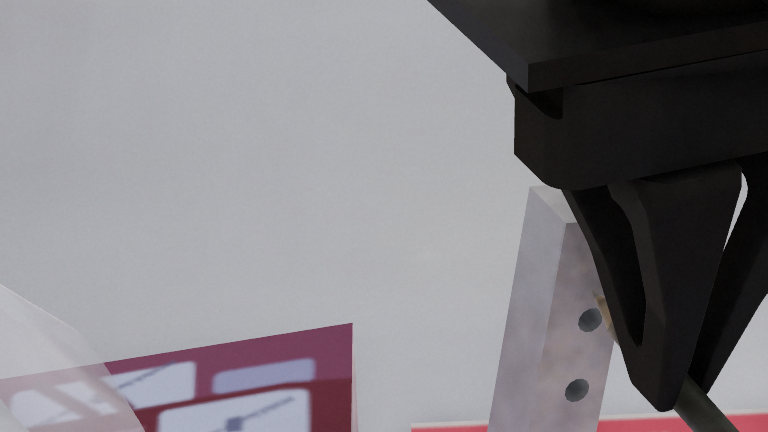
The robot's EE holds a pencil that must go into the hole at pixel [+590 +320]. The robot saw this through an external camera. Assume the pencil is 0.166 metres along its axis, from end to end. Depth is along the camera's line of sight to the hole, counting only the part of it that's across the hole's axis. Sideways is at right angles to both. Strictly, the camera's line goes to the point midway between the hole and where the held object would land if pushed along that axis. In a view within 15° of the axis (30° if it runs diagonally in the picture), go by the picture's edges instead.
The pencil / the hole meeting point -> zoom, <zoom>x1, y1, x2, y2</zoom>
<zoom>510, 230, 650, 370</zoom>
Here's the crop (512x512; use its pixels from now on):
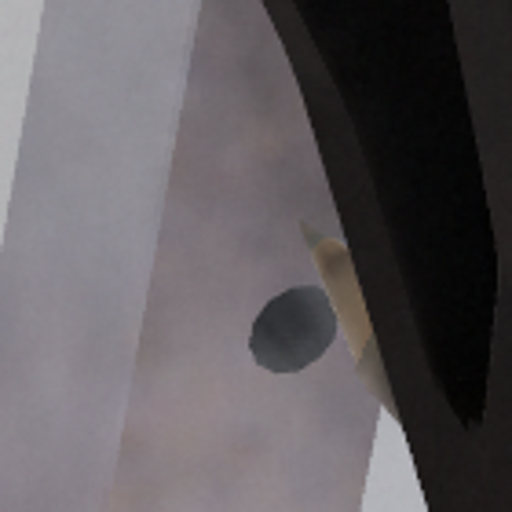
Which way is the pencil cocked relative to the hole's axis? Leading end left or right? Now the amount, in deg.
right, 2°
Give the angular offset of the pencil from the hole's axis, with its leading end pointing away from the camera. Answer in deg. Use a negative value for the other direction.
-2
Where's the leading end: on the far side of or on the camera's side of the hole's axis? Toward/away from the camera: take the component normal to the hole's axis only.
camera's side
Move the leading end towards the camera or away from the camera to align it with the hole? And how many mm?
away, 7.1 mm
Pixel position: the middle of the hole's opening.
(294, 329)
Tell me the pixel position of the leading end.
(296, 218)
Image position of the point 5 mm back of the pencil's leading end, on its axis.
(332, 259)
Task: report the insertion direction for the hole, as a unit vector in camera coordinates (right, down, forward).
[-0.38, -0.45, 0.81]
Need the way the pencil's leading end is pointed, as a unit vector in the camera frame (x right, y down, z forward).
[-0.38, -0.48, 0.79]
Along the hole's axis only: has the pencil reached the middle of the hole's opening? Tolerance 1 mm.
yes
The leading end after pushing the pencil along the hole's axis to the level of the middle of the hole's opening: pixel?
(293, 215)
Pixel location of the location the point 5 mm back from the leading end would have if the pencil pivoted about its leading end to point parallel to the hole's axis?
(332, 256)
